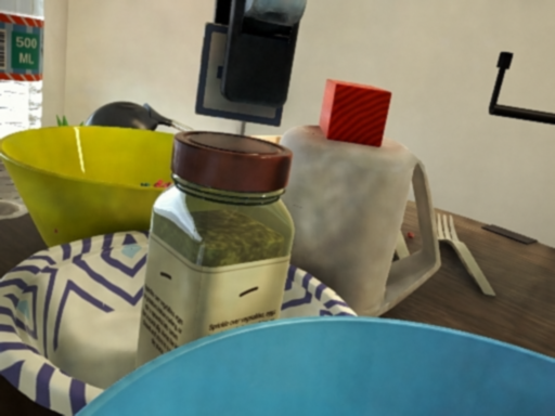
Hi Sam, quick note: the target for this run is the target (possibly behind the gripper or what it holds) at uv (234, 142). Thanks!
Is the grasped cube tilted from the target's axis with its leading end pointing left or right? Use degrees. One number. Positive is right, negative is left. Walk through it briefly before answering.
Leading end at (237,116)
10 mm back along its center line: (241,88)
If it were straight, that would be at (240,88)
The difference has a component of 0.2 px right
At about 2.77 px/mm, that's 0.2 / 2.77 = 0.1 mm
Its top leans asin(0.1 / 10) = 1° that way, so its leading end points left
So: -1

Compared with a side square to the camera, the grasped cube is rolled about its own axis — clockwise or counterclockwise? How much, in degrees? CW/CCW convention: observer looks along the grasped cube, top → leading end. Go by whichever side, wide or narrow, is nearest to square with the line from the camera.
counterclockwise, 2°

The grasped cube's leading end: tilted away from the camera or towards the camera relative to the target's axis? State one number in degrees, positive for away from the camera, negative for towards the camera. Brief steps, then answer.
If it were straight, the grasped cube would be seen about 83° from end-on
It's seen about 84° from end-on
Its top leans 84 - 83 = 1° away from the camera, so its leading end points towards the camera
So: -1

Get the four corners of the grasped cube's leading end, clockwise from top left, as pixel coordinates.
(198,106), (273,117), (281,127), (193,114)

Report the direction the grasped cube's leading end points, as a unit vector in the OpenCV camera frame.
[-0.16, 0.95, 0.27]

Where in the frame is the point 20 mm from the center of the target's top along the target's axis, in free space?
(241,86)

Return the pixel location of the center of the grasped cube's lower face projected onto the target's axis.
(237,118)

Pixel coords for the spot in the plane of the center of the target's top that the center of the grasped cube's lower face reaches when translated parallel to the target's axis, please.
(234,139)
